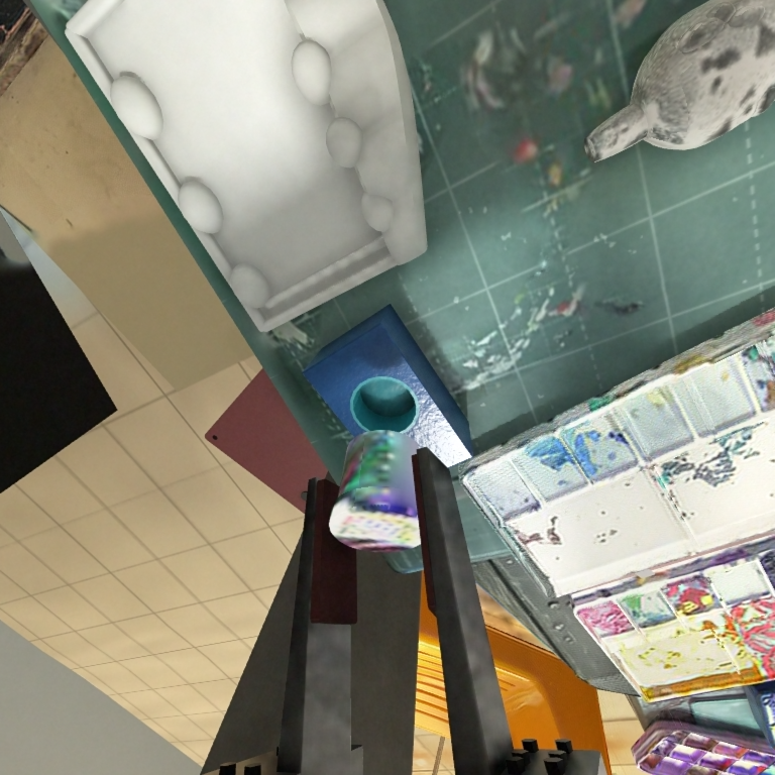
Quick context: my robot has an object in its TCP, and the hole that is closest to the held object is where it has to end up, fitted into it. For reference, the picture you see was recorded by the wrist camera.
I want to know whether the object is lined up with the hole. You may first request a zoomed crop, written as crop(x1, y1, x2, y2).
crop(220, 290, 500, 570)
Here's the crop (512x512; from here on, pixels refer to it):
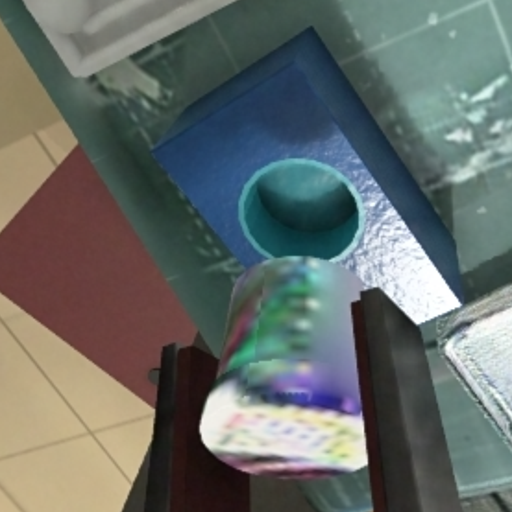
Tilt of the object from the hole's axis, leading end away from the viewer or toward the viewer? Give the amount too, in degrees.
16° toward
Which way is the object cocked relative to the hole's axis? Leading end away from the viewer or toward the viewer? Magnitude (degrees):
16° toward
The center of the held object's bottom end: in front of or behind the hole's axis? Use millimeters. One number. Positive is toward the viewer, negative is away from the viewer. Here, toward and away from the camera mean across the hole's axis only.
6.9
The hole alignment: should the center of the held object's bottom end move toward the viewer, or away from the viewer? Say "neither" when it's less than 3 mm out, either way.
Away
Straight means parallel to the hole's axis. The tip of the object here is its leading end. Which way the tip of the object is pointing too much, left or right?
It points too much to the left.
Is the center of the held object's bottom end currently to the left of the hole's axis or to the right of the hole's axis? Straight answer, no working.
Right
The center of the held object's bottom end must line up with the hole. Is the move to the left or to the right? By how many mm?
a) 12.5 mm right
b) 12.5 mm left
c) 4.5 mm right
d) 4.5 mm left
d
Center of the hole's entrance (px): (301, 216)
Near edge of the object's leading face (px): (314, 257)
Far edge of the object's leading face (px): (286, 335)
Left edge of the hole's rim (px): (244, 201)
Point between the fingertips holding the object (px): (291, 341)
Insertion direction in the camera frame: [0.13, -0.44, 0.89]
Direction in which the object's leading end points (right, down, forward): [0.03, -0.70, 0.72]
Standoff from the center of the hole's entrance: 44.4 mm
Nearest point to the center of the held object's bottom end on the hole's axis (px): (272, 318)
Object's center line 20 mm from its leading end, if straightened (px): (284, 364)
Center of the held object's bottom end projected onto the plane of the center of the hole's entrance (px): (322, 198)
